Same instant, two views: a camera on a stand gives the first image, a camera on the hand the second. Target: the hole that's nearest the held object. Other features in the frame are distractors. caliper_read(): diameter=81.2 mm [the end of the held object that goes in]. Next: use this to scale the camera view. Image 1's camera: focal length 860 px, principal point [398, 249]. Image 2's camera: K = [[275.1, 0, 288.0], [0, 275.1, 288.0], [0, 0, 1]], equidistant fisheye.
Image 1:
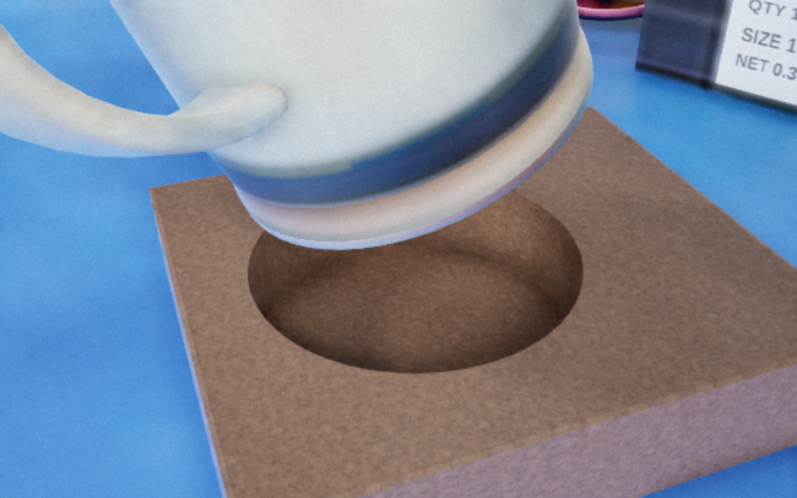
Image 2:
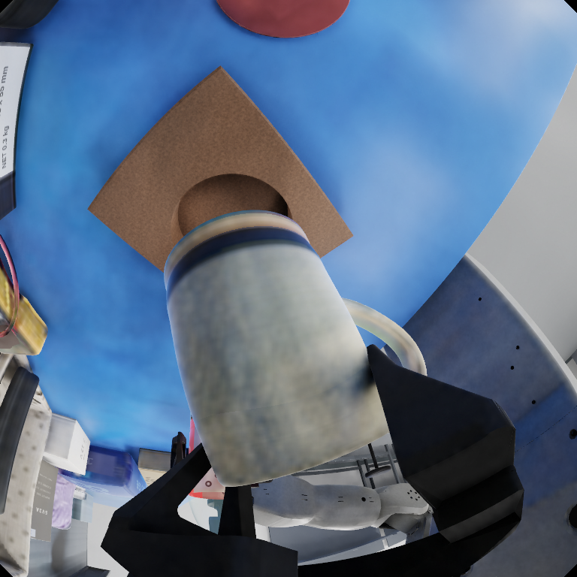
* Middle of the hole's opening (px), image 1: [415, 257]
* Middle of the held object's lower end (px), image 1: [408, 115]
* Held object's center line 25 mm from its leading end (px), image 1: [364, 16]
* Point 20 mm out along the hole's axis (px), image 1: [415, 188]
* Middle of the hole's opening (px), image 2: [231, 233]
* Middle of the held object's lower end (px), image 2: [238, 268]
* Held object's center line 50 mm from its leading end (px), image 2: [267, 353]
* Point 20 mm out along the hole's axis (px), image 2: [231, 249]
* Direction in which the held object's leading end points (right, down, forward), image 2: [-0.35, -0.80, 0.49]
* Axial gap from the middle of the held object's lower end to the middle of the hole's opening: 41 mm
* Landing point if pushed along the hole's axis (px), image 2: [238, 233]
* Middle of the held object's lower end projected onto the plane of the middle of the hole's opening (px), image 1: [409, 267]
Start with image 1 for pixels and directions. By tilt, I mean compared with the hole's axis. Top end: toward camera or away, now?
toward
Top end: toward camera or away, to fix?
away
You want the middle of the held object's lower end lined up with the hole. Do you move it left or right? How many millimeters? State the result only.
Right, 1 mm
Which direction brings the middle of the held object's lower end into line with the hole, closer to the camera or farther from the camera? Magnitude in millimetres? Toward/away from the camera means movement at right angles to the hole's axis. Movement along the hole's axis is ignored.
Farther, 4 mm
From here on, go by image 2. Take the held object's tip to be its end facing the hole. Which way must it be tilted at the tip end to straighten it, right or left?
right
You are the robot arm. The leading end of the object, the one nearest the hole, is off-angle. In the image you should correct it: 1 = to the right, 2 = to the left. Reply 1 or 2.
1
